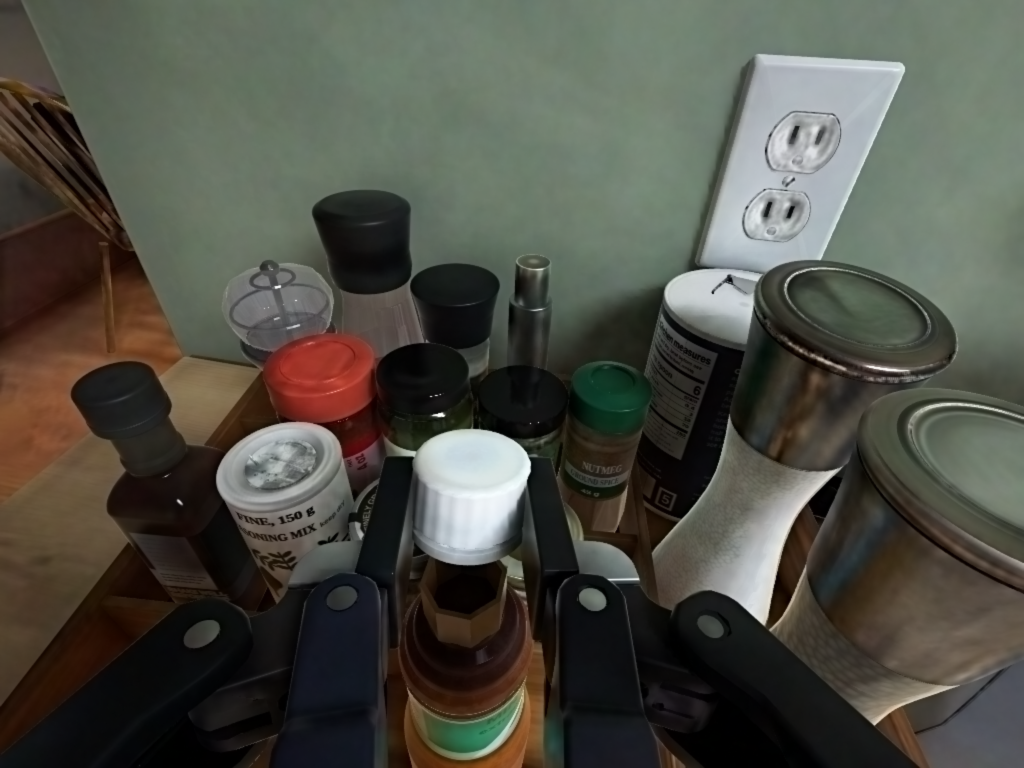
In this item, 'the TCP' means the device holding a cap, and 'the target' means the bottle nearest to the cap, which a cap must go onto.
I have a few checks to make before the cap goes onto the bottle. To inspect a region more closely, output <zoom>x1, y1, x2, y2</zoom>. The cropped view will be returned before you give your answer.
<zoom>360, 470, 640, 750</zoom>
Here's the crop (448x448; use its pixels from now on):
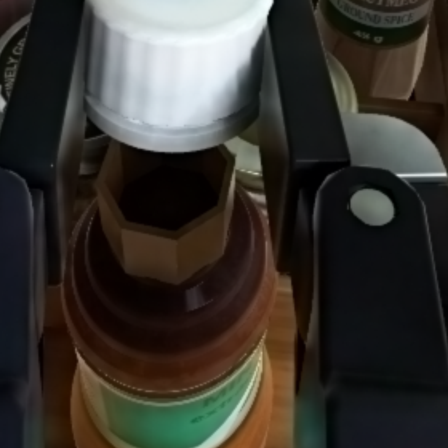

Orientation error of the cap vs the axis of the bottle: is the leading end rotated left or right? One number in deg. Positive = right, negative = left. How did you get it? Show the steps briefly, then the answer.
Leading end at (174,81)
10 mm back along its center line: (176,30)
If it were straight, that would be at (172,40)
The difference has a component of 4.5 px right
At about 6.65 px/mm, that's 4.5 / 6.65 = 0.7 mm
Its top leans asin(0.7 / 10) = 4° that way, so its leading end points left
Answer: -4

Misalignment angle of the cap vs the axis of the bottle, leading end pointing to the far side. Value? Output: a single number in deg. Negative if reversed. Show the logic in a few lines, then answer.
If it were straight, the cap would be seen about 36° from end-on
It's seen about 49° from end-on
Its top leans 49 - 36 = 13° to the far side, so its leading end points to the near side
Answer: -13

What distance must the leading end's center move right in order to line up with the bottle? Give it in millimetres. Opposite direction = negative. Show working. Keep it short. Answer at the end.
Leading end at (174,81), bottle at (166,170)
Gap along the axis ≈ 25.1 mm
Pushed straight on, it lands at (177,167)
Its miss has a component of 10.7 px right
Scale that way ≈ 5.69 px/mm
Offset = 10.7 / 5.69 = 1.9 mm
Answer: -1.9
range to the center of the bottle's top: 15.4 cm
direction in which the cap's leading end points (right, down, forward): [-0.08, 0.90, 0.44]
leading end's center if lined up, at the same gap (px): (162,84)
